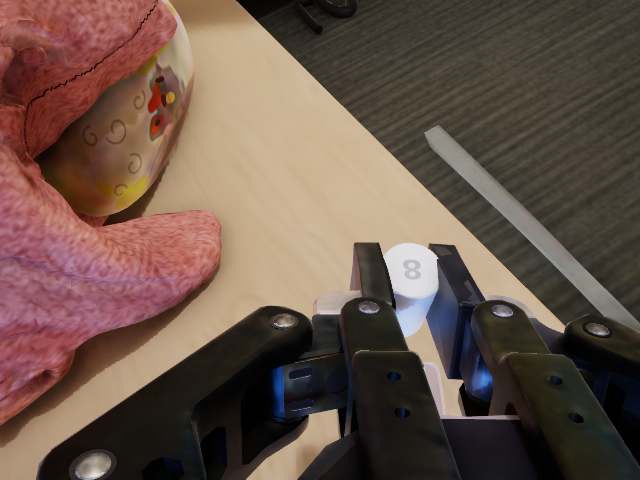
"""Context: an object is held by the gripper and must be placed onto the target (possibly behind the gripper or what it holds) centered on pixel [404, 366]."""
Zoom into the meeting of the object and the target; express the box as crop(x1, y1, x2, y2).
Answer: crop(290, 230, 510, 450)
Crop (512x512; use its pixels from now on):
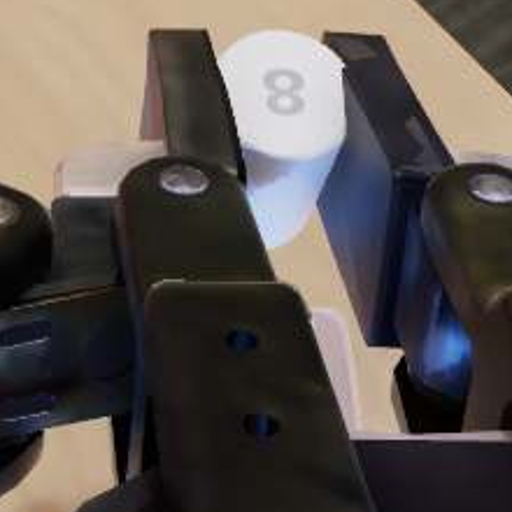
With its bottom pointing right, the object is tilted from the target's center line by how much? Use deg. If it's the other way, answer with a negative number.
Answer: -12
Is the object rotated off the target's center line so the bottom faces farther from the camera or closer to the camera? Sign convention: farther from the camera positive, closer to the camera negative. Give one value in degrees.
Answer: +5
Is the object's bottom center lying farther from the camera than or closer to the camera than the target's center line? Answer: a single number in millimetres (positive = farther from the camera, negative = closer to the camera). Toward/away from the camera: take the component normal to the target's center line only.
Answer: +4.9
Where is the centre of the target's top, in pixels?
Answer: [266, 317]
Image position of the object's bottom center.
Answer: [247, 188]
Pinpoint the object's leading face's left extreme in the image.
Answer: [180, 189]
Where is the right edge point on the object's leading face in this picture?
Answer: [313, 186]
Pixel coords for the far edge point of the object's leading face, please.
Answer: [241, 127]
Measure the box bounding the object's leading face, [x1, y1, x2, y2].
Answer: [180, 127, 313, 251]
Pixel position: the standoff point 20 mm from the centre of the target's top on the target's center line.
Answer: [260, 260]
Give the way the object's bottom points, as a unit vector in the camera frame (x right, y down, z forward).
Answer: [-0.04, 0.51, 0.86]
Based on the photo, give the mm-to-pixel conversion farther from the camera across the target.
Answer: 6.3
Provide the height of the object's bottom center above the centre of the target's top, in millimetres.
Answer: 31.9 mm
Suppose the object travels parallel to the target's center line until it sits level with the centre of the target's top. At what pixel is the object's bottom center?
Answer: [259, 287]
